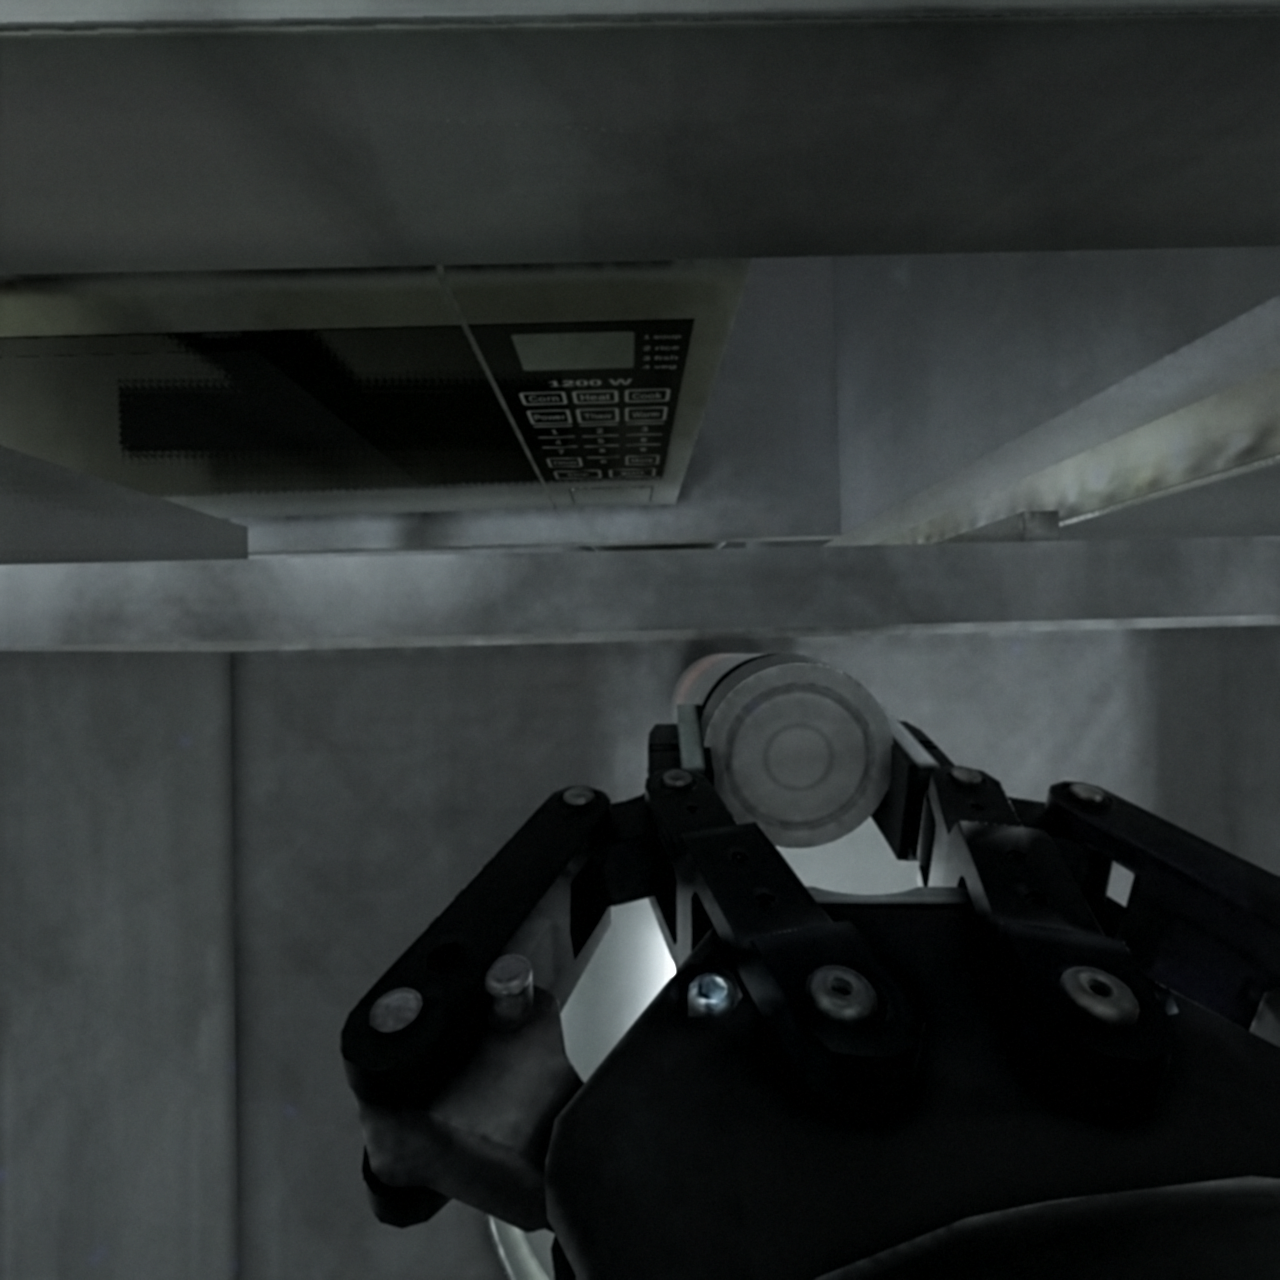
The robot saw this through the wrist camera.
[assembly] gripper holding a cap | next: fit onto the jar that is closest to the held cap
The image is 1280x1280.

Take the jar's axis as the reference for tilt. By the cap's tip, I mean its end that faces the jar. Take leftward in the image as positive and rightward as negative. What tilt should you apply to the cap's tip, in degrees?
2°
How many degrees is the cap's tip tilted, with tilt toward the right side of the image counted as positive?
2°
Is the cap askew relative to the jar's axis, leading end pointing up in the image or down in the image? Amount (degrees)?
up, 8°
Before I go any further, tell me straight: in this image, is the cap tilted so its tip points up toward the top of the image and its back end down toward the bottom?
Yes
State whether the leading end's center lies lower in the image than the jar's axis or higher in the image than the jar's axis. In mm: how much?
higher, 0.1 mm
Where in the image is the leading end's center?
x=786, y=740
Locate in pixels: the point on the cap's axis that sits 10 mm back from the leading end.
x=795, y=753
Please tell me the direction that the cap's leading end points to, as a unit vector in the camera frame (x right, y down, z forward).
[0.02, -0.13, 0.99]
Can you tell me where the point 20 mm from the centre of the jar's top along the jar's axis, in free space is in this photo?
x=800, y=748
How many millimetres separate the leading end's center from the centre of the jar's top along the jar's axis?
8.5 mm
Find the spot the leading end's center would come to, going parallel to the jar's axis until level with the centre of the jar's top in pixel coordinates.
x=777, y=735
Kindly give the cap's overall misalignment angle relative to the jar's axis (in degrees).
9°
